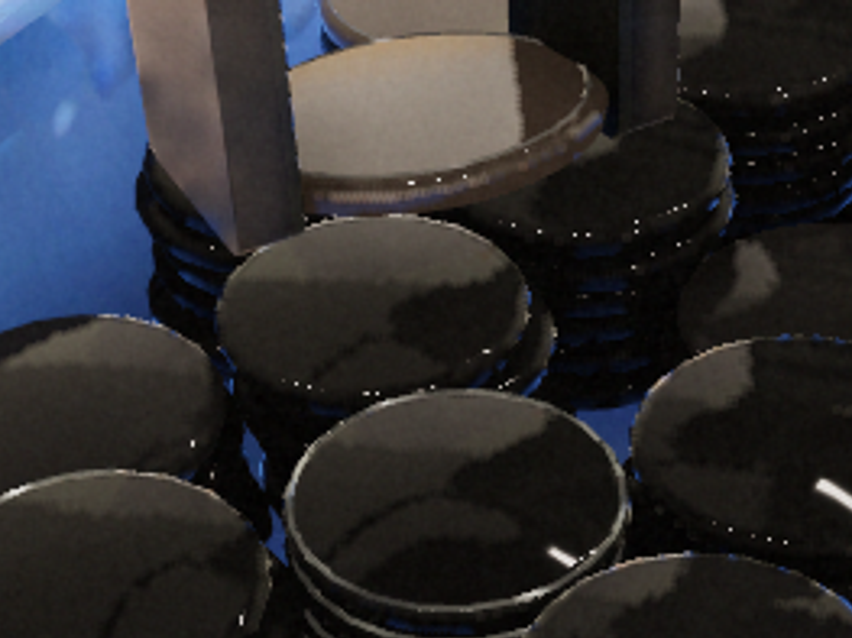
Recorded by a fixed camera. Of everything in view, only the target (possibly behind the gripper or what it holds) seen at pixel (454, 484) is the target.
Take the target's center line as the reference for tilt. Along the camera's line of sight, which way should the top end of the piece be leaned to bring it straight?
Toward the camera

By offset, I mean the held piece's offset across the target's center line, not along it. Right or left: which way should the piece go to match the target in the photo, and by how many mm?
Right, 2 mm

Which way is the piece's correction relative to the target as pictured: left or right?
Right

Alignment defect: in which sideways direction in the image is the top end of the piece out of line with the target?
Left

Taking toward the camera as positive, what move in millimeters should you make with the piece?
5 mm
